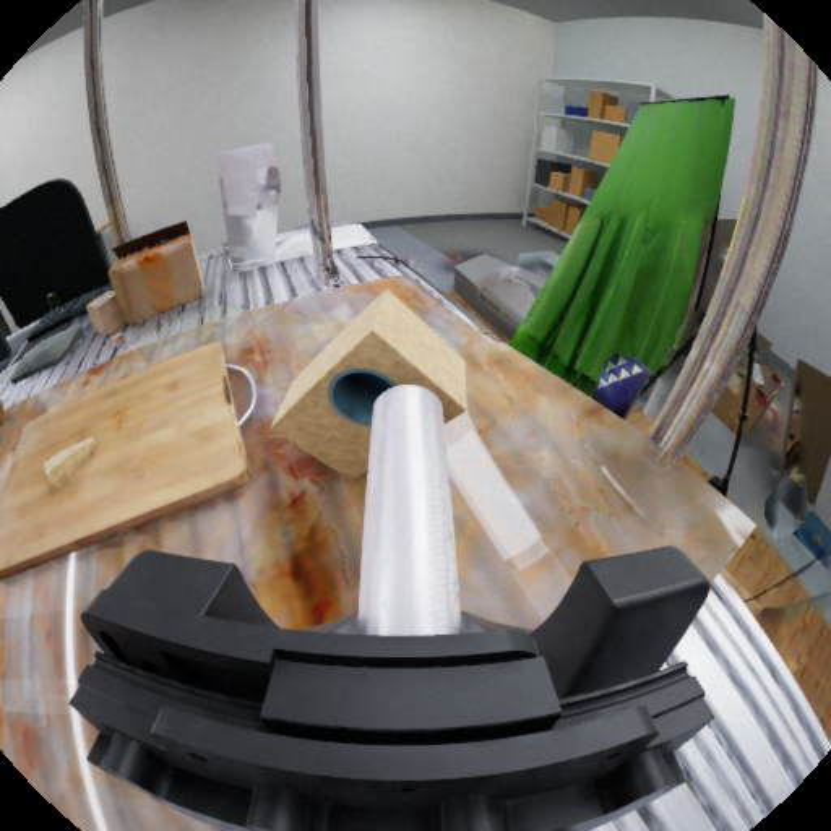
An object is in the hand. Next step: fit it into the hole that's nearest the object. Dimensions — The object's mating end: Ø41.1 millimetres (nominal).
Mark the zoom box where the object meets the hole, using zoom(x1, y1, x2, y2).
zoom(260, 300, 600, 640)
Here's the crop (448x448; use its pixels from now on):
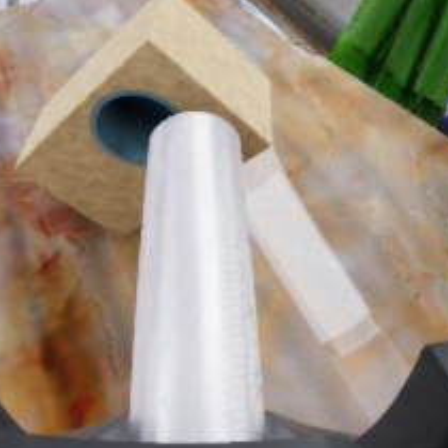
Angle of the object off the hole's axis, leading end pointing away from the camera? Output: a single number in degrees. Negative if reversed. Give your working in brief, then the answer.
Leading end at [194, 145]
50 mm back along its center line: [195, 236]
If it were straight, that would be at [182, 234]
The difference has a component of 0.1 px away from the camera
At about 1.55 px/mm, that's 0.1 / 1.55 = 0.1 mm
Its back end leans asin(0.1 / 50) = 0° that way
=> 0
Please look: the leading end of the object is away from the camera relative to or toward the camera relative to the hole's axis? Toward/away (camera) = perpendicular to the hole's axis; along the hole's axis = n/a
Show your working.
Leading end at [194, 145], hole at [138, 130]
Gap along the axis ≈ 12.0 mm
Pushed straight in, it lands at [197, 127]
Its miss has a component of 14.2 px toward the camera
Scale that way ≈ 1.57 px/mm
Offset = 14.2 / 1.57 = 9.0 mm
=> toward
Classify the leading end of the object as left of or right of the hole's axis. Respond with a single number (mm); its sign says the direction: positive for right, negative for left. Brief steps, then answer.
Leading end at [194, 145], hole at [138, 130]
Gap along the axis ≈ 12.0 mm
Pushed straight in, it lands at [197, 127]
Its miss has a component of 57.5 px right
Scale that way ≈ 2.1 px/mm
Offset = 57.5 / 2.1 = 27.4 mm
=> 27.4
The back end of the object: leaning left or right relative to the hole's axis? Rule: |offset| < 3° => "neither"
right
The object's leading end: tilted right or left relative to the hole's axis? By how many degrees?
left, 6°
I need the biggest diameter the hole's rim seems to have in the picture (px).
87 px
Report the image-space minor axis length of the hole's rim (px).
64 px
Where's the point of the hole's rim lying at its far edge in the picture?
[133, 159]
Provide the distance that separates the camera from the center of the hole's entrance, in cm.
23.3 cm
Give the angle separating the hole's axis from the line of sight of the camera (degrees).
43°
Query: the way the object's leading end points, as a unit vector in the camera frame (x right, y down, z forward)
[-0.02, -0.71, 0.71]
